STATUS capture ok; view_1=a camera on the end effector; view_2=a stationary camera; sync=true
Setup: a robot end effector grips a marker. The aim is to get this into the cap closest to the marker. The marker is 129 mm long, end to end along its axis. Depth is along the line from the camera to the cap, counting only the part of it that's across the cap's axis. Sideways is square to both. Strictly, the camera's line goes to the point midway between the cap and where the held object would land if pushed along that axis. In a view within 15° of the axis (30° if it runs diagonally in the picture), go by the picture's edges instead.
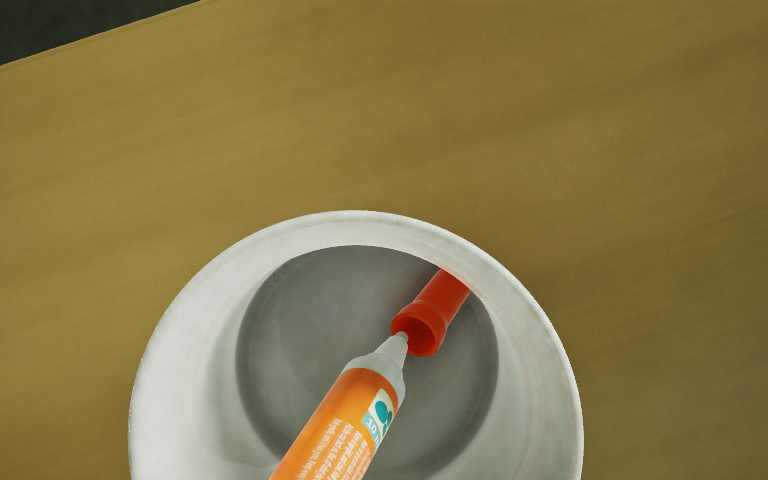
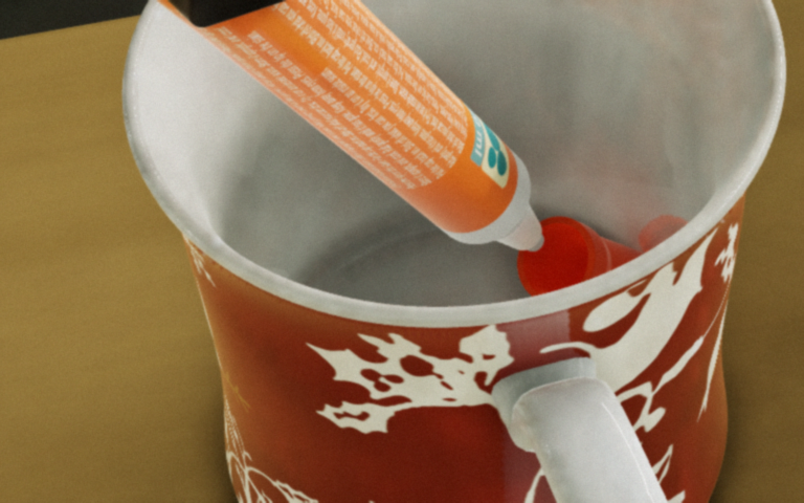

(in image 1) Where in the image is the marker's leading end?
(402, 335)

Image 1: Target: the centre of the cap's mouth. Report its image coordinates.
(414, 335)

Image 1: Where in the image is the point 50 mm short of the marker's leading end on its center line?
(335, 447)

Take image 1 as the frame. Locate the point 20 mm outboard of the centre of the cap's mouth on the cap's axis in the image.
(382, 380)

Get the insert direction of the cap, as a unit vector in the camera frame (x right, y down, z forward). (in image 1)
[0.46, -0.49, 0.74]

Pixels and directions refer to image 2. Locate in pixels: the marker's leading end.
(535, 242)

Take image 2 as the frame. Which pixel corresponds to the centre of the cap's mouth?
(555, 259)

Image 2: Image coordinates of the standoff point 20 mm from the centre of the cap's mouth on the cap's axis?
(495, 243)

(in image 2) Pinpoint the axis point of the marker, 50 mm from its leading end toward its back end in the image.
(416, 136)

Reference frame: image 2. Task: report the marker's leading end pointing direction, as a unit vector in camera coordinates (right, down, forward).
[0.42, 0.30, 0.86]

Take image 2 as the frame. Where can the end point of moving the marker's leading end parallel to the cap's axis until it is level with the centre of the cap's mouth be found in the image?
(547, 246)

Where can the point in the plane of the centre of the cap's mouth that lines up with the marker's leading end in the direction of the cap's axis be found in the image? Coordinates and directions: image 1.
(409, 327)

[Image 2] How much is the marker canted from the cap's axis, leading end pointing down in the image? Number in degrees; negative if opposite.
11

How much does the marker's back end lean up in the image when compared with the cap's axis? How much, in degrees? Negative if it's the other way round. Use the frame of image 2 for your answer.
11

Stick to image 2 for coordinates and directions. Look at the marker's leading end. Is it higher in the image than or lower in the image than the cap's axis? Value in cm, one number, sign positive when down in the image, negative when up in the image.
-0.19

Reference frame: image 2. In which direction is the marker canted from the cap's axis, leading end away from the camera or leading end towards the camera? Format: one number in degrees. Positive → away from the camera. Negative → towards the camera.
6

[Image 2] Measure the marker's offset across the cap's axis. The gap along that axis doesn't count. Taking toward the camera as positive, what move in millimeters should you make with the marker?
2.2 mm

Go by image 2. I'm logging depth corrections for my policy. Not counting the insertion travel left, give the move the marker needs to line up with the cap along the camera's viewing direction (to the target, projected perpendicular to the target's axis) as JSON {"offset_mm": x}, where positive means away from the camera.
{"offset_mm": -2.2}
